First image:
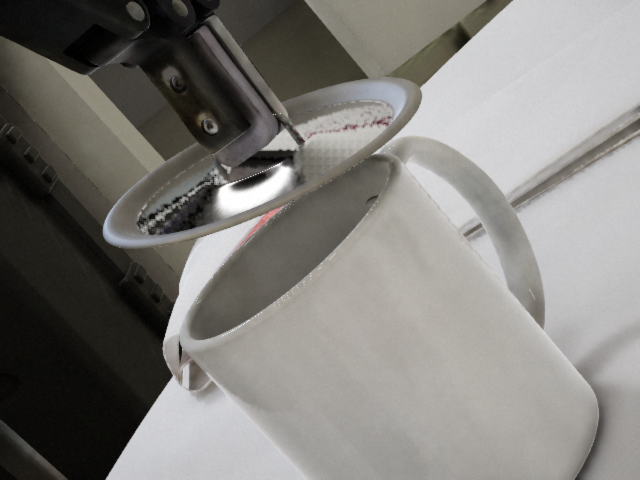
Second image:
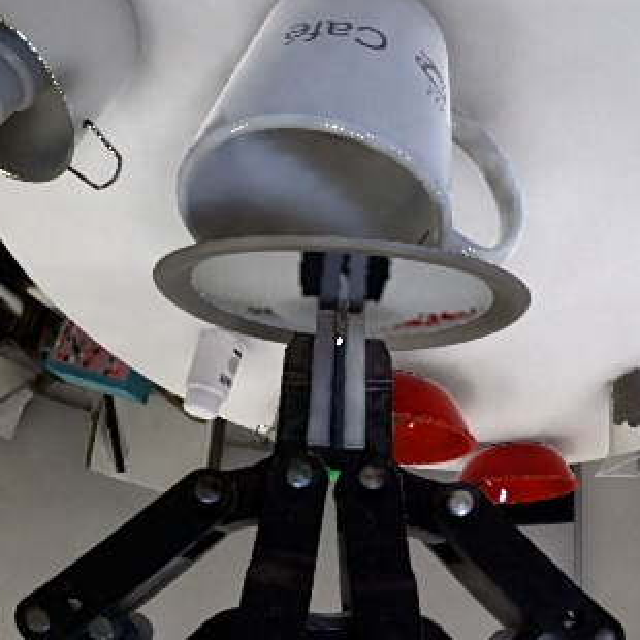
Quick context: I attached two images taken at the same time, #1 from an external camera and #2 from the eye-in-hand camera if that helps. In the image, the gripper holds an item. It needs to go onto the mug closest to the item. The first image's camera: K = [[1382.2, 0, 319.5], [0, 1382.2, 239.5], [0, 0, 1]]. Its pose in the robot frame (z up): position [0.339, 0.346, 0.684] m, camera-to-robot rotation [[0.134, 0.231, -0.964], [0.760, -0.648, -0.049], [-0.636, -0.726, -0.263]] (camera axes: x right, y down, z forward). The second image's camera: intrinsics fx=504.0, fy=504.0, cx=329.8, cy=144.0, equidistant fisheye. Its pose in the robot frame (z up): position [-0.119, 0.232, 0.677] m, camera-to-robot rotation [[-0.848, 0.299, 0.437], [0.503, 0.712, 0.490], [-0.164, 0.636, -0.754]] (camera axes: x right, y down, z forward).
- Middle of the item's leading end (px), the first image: (264, 166)
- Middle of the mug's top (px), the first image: (284, 245)
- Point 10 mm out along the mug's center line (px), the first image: (262, 220)
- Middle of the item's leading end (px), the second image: (340, 302)
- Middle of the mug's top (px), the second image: (307, 232)
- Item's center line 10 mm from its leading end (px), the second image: (337, 338)
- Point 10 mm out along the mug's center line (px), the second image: (300, 259)
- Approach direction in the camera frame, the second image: [0.16, -0.64, 0.75]
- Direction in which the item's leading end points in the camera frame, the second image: [0.08, -0.82, 0.56]
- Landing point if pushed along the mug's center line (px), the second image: (350, 246)
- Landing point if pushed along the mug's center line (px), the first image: (307, 216)
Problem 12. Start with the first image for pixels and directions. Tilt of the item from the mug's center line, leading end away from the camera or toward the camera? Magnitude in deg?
Away, 4.9°
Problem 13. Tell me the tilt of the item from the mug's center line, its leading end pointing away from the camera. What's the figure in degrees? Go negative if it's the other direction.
4.9
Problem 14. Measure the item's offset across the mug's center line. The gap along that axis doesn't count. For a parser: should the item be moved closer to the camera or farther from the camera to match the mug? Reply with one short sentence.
It should be moved closer to the camera.
